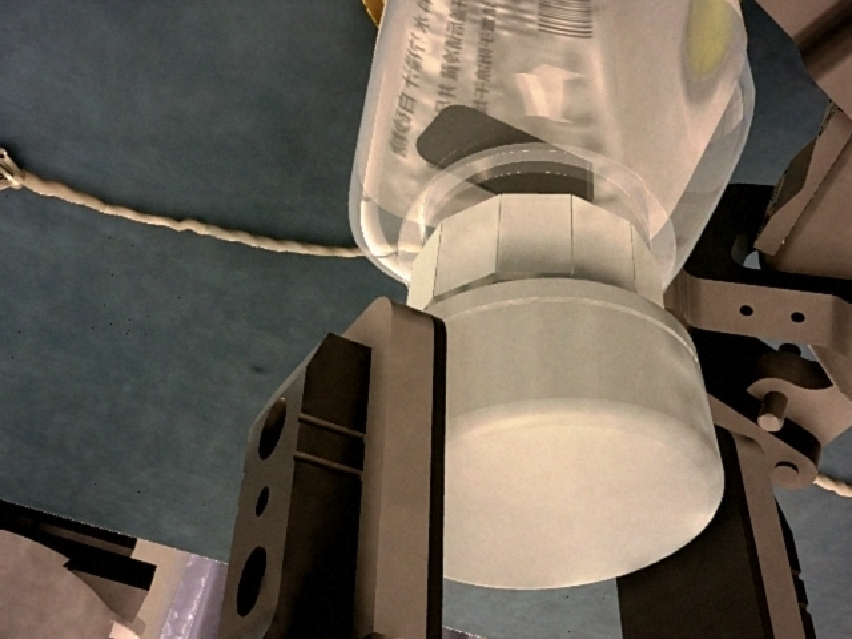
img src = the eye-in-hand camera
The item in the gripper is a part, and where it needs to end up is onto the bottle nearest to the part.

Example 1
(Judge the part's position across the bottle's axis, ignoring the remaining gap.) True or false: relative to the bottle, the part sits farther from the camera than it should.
False
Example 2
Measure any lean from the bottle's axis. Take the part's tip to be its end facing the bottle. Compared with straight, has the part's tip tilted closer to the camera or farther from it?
Closer to the camera.
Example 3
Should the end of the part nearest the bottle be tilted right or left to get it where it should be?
right
